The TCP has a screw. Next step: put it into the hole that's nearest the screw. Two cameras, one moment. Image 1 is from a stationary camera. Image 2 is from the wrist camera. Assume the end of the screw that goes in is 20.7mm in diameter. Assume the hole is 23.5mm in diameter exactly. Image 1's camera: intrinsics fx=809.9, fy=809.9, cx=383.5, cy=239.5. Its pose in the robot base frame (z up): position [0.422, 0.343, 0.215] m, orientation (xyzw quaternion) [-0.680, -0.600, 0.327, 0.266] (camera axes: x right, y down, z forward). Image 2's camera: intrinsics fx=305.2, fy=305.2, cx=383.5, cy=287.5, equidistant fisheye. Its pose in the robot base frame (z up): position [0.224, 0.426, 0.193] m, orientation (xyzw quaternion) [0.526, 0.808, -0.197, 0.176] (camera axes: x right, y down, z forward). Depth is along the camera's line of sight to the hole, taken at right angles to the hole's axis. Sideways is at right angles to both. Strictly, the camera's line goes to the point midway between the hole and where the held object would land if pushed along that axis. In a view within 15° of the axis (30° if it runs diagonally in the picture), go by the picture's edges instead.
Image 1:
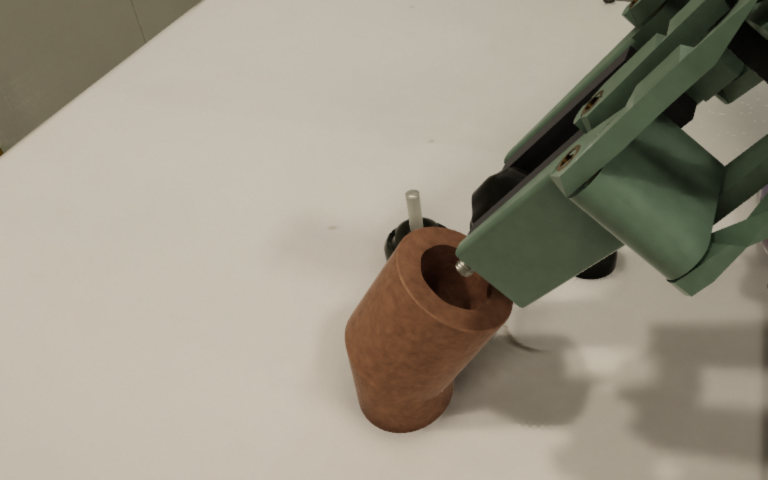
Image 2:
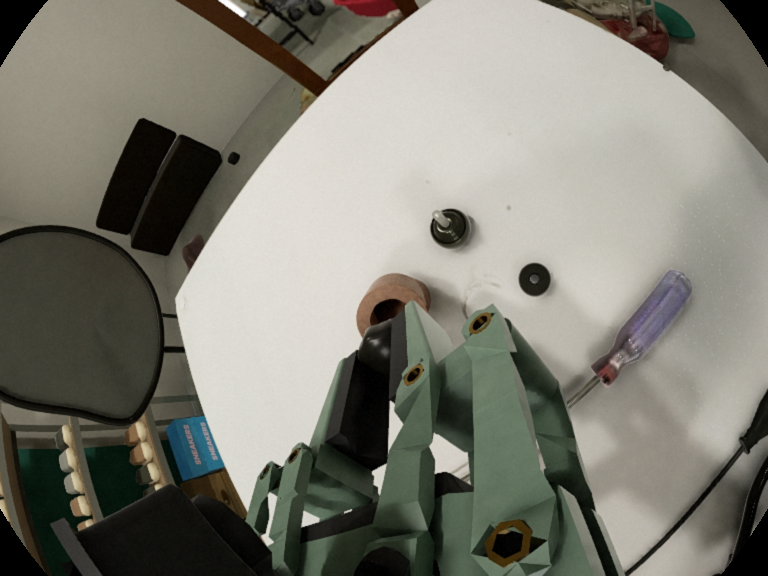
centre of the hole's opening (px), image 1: (456, 276)
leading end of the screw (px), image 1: (464, 268)
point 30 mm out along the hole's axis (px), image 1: (509, 209)
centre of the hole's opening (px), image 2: (392, 320)
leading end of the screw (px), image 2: (392, 323)
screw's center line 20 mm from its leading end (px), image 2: (390, 342)
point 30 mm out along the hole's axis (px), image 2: (389, 341)
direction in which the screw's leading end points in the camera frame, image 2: [0.07, -0.34, 0.94]
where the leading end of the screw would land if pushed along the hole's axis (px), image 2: (392, 320)
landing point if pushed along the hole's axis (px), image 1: (457, 276)

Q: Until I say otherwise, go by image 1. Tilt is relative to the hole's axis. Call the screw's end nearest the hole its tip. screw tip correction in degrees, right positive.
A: 7

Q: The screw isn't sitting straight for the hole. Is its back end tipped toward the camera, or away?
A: Toward
